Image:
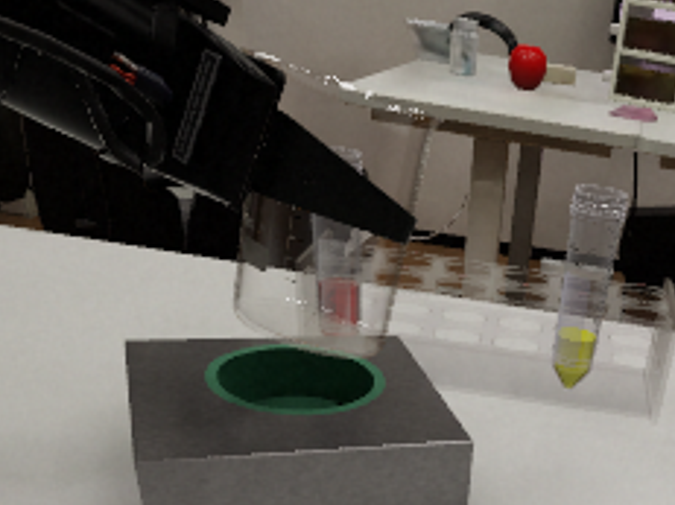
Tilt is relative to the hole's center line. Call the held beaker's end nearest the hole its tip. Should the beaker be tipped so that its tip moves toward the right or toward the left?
Its tip should move toward the right.
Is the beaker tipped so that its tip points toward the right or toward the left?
Its tip points toward the left.
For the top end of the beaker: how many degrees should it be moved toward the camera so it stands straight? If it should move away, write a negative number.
+4.0°
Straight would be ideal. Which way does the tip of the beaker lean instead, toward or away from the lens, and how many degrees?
Toward the lens, 4.0°
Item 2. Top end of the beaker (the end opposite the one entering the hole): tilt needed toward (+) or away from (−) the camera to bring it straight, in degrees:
4.0°
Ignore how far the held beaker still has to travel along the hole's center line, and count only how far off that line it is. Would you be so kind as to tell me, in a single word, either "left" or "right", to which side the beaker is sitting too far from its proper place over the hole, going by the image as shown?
right
